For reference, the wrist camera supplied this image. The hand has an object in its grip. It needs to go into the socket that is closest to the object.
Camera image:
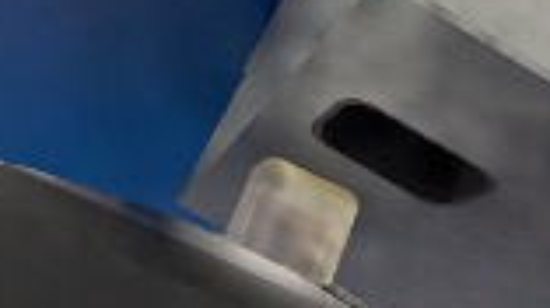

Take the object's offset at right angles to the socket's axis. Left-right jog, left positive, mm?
-9 mm
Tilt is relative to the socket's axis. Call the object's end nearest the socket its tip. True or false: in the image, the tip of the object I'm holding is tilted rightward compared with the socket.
False
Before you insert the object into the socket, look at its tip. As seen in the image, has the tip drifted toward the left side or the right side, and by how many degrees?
The left side, 4.0 degrees
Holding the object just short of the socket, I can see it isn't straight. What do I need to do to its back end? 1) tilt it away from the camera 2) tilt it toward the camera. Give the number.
2
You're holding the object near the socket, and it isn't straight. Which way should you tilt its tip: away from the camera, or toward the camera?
away
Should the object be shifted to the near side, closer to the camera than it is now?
Yes
